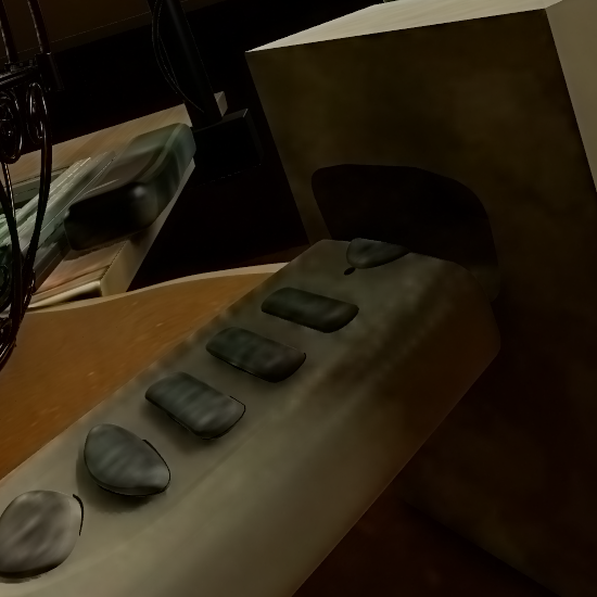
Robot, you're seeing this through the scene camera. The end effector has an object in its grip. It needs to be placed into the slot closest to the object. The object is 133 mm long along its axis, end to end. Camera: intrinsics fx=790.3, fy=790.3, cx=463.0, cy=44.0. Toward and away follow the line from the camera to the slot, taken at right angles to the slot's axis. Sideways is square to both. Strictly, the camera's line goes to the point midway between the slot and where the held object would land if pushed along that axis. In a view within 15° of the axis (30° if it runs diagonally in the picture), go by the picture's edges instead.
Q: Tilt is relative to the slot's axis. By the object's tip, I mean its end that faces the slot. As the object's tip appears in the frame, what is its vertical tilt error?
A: Tip tilted up

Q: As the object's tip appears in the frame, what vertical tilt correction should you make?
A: Tip tilted down

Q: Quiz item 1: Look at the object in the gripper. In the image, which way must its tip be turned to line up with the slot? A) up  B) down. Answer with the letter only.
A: B

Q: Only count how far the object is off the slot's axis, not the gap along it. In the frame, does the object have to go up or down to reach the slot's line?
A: It has to go up in the frame.

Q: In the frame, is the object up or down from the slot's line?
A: It's down from the line in the frame.

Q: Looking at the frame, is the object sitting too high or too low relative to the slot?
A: Too low
